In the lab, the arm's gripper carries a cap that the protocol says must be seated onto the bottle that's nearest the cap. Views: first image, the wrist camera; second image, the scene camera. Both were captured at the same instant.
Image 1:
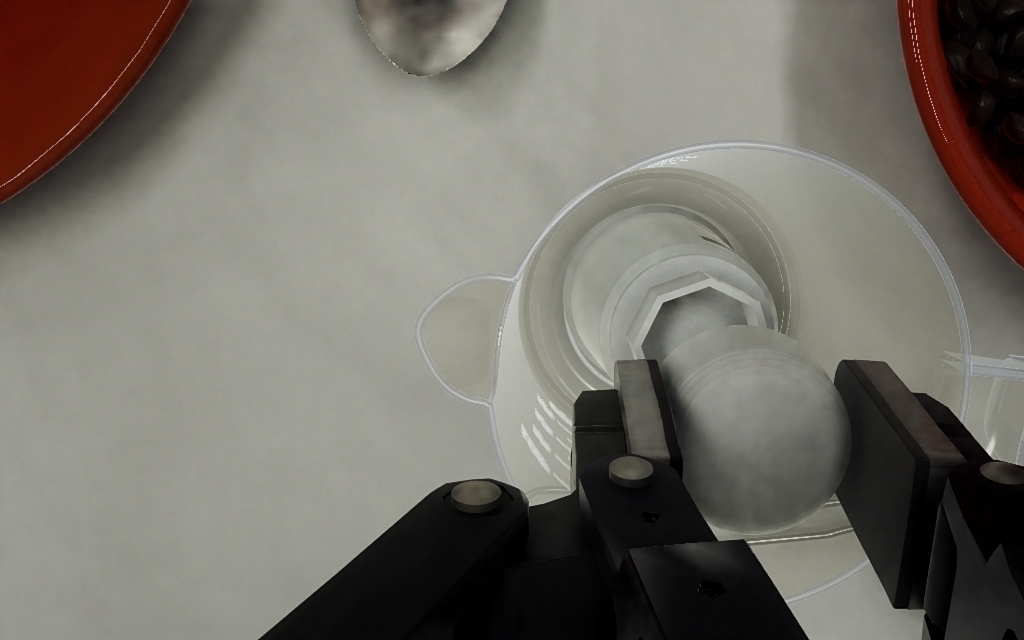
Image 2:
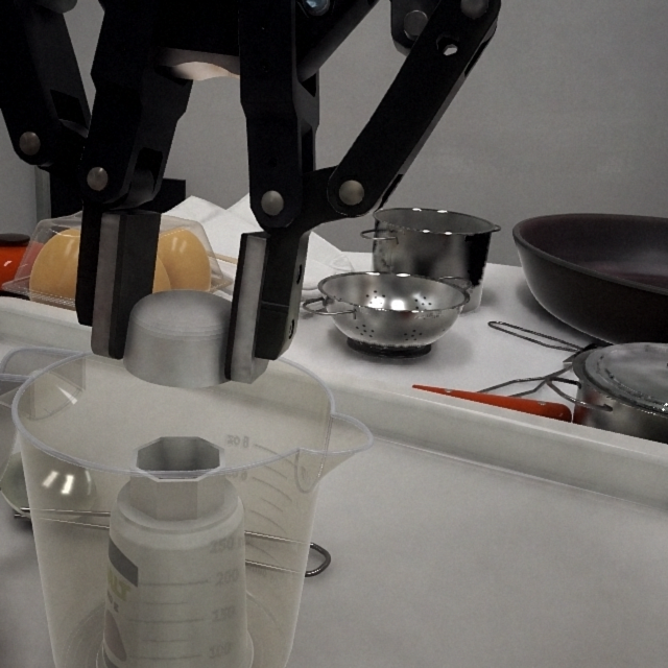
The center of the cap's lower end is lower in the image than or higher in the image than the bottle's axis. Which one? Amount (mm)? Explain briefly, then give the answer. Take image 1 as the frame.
Leading end at [738, 422], bottle at [704, 349]
Gap along the axis ≈ 25.3 mm
Pushed straight on, it lands at [708, 385]
Its miss has a component of 37.0 px down in the image
Scale that way ≈ 5.26 px/mm
Offset = 37.0 / 5.26 = 7.0 mm
=> 7.0 mm lower
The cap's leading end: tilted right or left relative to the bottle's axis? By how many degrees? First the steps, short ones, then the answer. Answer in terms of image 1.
Leading end at [738, 422]
10 mm back along its center line: [751, 437]
If it were straight, that would be at [753, 440]
The difference has a component of 2.4 px left
At about 6.52 px/mm, that's 2.4 / 6.52 = 0.4 mm
Its back end leans asin(0.4 / 10) = 2° that way, so its leading end points right
=> 2° right
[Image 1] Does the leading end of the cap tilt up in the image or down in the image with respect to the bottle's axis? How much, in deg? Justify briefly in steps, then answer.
Leading end at [738, 422]
10 mm back along its center line: [751, 437]
If it were straight, that would be at [753, 440]
The difference has a component of 2.6 px up in the image
At about 6.31 px/mm, that's 2.6 / 6.31 = 0.4 mm
Its back end leans asin(0.4 / 10) = 2° that way, so its leading end points down in the image
=> 2° down
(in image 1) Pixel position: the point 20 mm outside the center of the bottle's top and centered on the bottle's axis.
[726, 373]
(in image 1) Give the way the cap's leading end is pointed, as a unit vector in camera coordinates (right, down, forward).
[0.03, -0.13, 0.99]
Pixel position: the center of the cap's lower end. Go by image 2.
[185, 360]
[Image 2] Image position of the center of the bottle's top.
[178, 458]
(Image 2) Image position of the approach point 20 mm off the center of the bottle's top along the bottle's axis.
[179, 389]
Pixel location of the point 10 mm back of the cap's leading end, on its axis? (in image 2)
[187, 325]
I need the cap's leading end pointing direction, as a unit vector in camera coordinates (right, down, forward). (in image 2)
[-0.11, 0.92, 0.38]
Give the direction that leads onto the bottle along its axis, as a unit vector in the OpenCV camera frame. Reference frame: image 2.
[-0.08, 0.94, 0.33]
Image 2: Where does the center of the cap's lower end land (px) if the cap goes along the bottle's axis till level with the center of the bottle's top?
[184, 445]
